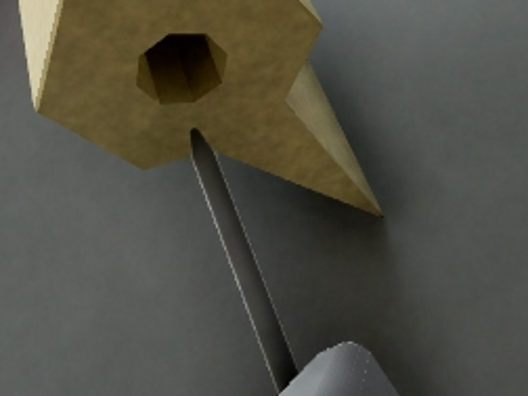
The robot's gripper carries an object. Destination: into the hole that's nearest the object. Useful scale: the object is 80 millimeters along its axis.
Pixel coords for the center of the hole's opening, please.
(182, 70)

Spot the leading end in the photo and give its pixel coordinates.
(193, 129)

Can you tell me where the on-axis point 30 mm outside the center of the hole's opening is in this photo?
(281, 375)

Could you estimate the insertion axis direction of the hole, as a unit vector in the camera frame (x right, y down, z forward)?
[-0.29, -0.76, 0.58]

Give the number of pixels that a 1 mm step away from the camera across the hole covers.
8.6

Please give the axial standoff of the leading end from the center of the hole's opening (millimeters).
2 mm

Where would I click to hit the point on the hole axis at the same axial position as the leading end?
(187, 88)

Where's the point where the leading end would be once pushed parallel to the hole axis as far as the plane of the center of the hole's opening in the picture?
(187, 111)

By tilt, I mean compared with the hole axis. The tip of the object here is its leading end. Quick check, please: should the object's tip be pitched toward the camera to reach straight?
No

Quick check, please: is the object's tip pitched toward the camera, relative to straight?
Yes

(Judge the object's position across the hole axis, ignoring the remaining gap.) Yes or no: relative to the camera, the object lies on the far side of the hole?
Yes

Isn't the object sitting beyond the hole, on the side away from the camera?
Yes

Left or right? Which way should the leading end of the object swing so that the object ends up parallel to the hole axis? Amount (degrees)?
Right, 2°

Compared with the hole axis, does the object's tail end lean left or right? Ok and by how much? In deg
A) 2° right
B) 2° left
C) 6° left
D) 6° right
A
